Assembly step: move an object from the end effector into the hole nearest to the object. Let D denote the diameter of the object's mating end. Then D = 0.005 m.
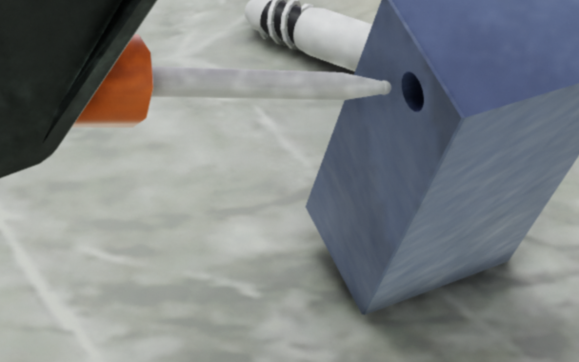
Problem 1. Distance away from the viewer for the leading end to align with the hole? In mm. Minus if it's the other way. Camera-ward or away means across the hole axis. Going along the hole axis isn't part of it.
0
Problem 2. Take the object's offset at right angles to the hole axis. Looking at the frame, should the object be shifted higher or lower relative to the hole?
Lower
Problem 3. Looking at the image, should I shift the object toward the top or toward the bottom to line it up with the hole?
Shift it toward the bottom of the image.
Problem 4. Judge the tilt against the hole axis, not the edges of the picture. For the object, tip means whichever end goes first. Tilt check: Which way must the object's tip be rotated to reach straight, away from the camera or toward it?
The tip must be rotated 6° toward the camera.
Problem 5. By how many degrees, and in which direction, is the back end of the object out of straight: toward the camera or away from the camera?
6°, toward the camera
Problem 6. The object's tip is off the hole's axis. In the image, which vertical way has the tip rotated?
Down
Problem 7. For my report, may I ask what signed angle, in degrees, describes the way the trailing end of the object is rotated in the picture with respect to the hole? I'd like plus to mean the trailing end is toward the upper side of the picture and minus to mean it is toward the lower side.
+14°
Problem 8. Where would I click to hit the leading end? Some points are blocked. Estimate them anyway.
(390, 87)
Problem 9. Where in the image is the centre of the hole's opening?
(412, 91)
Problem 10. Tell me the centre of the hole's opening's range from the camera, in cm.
22.1 cm
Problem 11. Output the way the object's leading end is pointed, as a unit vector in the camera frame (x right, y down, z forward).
[0.86, 0.01, 0.51]
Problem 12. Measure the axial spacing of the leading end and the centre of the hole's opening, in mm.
4 mm
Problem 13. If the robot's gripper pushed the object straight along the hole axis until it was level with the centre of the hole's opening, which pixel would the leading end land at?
(409, 82)
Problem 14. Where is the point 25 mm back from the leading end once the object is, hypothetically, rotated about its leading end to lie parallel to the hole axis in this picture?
(266, 122)
